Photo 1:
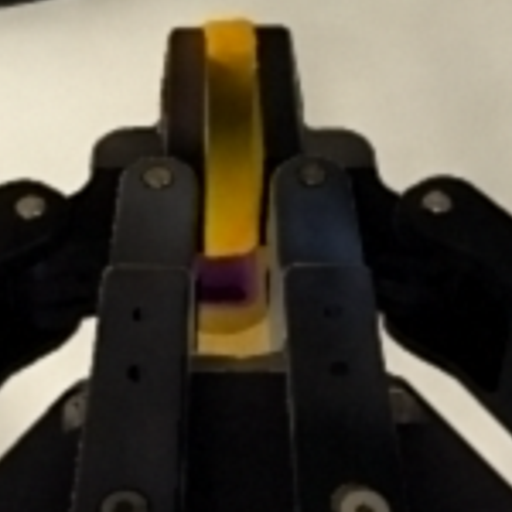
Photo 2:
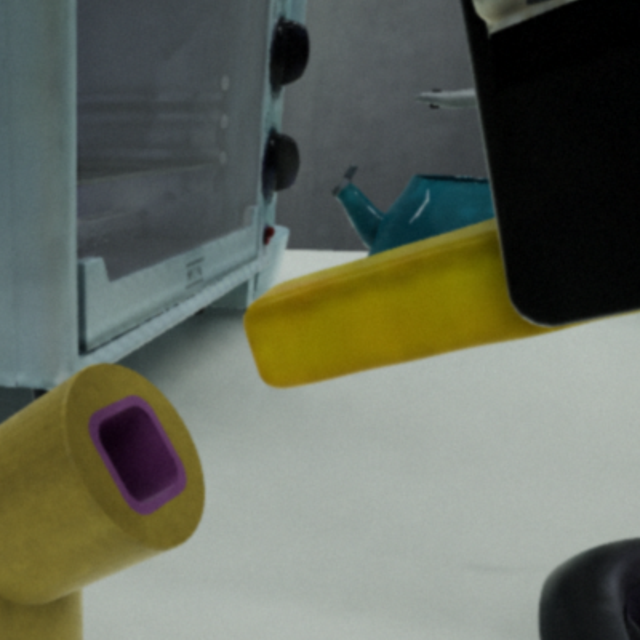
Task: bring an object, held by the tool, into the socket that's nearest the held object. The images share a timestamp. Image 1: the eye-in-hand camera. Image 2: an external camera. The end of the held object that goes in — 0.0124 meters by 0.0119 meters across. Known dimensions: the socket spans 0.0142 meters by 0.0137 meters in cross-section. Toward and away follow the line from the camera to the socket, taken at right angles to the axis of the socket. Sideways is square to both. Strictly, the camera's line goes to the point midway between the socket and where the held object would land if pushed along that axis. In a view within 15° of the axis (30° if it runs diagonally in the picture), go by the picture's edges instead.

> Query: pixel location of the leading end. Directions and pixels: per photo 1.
x=224, y=240
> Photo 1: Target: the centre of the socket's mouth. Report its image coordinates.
x=219, y=274
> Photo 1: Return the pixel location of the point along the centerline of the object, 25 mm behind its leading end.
x=227, y=150
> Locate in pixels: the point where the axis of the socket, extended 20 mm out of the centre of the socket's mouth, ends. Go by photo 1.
x=221, y=231
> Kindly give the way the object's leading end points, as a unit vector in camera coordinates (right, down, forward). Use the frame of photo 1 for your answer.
[-0.03, 0.79, 0.61]
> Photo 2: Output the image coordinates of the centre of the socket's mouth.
x=139, y=453
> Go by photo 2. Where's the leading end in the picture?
x=261, y=341
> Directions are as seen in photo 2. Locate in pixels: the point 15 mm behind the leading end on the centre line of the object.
x=376, y=311
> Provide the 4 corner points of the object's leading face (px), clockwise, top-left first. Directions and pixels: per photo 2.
x=231, y=313, x=264, y=288, x=289, y=366, x=259, y=396
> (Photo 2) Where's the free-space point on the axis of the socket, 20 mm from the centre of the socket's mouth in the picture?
x=247, y=394
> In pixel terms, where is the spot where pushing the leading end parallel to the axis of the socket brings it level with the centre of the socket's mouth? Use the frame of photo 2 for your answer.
x=121, y=423
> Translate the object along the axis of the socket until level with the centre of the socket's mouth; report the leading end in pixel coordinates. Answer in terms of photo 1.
x=222, y=295
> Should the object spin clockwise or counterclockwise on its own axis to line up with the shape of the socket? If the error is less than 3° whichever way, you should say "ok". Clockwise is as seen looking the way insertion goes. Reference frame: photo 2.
clockwise
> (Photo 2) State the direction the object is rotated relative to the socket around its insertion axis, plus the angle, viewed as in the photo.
counterclockwise, 7°
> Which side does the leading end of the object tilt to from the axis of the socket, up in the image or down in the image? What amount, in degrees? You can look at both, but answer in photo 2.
up, 15°
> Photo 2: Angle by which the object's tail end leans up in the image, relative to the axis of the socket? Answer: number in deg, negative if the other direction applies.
-15
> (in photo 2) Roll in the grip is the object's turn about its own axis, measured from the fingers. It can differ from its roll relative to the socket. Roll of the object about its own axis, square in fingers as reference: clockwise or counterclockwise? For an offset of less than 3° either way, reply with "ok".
counterclockwise
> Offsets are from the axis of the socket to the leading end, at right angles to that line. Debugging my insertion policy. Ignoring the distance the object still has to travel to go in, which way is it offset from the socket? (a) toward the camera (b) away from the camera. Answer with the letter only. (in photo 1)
a
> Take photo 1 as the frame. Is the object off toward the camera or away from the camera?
toward the camera
